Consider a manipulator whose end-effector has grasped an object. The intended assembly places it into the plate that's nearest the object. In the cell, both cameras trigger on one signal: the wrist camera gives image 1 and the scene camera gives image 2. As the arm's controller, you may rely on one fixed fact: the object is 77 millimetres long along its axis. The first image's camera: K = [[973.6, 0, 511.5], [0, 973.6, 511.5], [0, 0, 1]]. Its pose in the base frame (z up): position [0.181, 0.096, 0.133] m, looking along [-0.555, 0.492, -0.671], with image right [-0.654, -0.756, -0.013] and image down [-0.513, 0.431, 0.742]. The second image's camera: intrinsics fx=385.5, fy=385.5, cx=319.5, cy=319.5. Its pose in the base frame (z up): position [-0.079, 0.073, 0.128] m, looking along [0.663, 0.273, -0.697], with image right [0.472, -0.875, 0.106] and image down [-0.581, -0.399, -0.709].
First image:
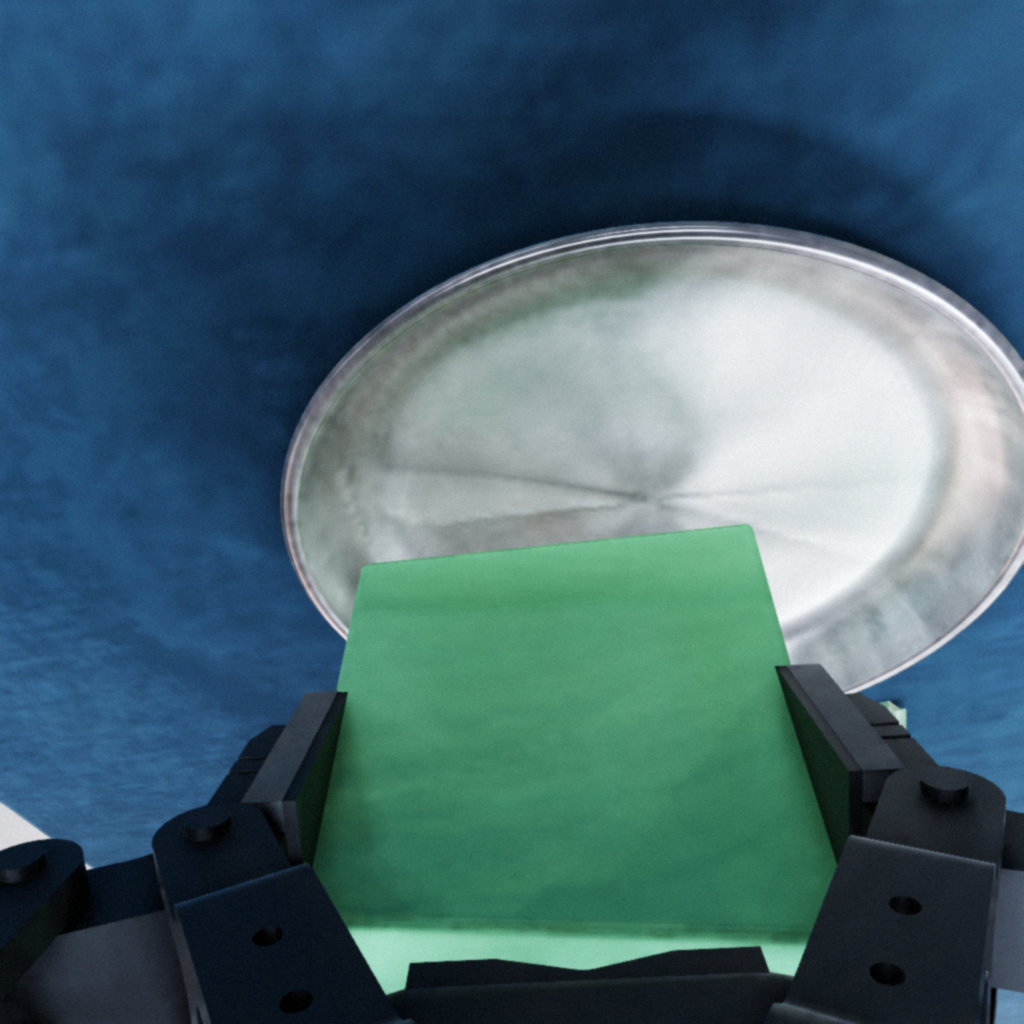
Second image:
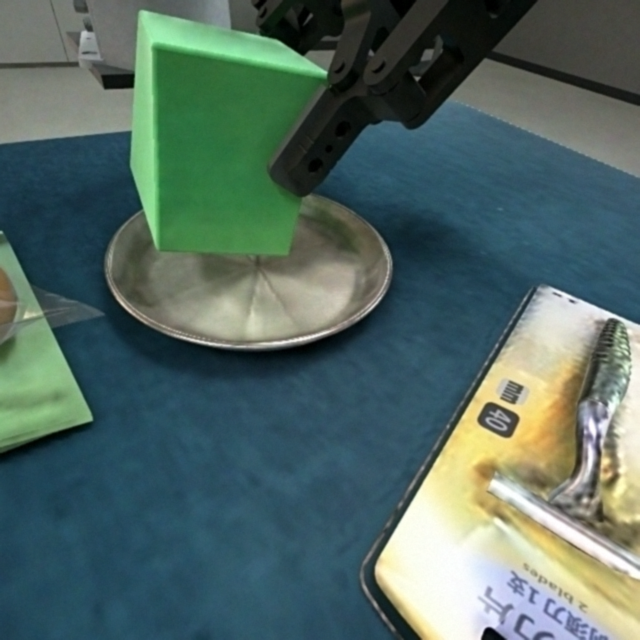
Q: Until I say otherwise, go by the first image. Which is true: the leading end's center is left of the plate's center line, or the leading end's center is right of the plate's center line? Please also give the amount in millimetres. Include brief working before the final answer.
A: Leading end at [564, 665], plate at [651, 552]
Gap along the axis ≈ 12.4 mm
Pushed straight in, it lands at [562, 614]
Its miss has a component of 92.1 px left
Scale that way ≈ 5.1 px/mm
Offset = 92.1 / 5.1 = 18.1 mm
So: Left, 18.1 mm

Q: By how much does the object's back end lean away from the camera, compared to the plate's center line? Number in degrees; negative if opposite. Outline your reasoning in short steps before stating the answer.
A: If it were straight, the object would be seen about 57° from end-on
It's seen about 42° from end-on
Its back end leans 57 - 42 = 15° toward the camera, so its leading end points away from the camera
So: -15

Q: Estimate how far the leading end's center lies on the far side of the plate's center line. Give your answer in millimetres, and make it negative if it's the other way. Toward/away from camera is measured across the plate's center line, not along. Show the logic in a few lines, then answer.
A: The first image: leading end at [564, 665], plate at [651, 552]
The second image: leading end at [207, 211], plate at [256, 245]
Let g be the gap along the axis, d the offset away from the first image's camera, and s the offset to the right in the first image
s ≈ -18.0 mm
In the first image it looks 20.5 mm out along the axis: 0.77 g + 0.63 d + 0.04 s = 20.5
In the second image it looks -23.4 mm across the axis (right is positive): -0.94 d + 0.34 s = -23.4
Solving: g = 12.5 mm, d = 18.4 mm
So: +18.4

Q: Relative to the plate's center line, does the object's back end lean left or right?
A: Right

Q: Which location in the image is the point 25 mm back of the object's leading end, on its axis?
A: [575, 763]

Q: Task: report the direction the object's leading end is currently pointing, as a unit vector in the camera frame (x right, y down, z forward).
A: [-0.04, -0.55, 0.84]

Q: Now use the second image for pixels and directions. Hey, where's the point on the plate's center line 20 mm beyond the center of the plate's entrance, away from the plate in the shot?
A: [255, 209]

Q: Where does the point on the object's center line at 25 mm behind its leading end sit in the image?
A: [217, 162]

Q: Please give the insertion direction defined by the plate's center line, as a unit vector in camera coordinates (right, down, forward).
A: [-0.11, 0.71, 0.70]

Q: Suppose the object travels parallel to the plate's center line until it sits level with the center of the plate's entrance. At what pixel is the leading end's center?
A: [210, 232]

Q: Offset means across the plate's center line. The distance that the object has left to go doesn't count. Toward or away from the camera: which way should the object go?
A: Toward the camera

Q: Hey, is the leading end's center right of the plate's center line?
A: No

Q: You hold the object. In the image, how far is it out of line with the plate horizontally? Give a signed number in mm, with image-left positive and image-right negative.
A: +22.6 mm
